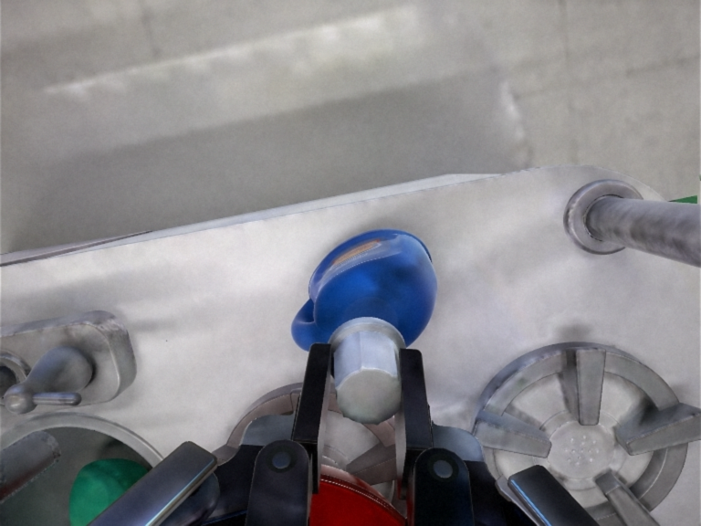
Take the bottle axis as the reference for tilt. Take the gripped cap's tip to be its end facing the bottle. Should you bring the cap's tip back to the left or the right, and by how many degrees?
The right, 6°
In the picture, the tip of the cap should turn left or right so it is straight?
right
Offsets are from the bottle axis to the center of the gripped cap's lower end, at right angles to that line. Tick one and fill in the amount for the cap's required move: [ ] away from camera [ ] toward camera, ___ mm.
Away from camera, 2 mm
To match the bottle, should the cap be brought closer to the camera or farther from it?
Farther
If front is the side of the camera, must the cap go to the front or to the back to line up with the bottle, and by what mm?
To the back, 2 mm.
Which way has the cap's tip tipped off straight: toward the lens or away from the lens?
Toward the lens, by 10°.
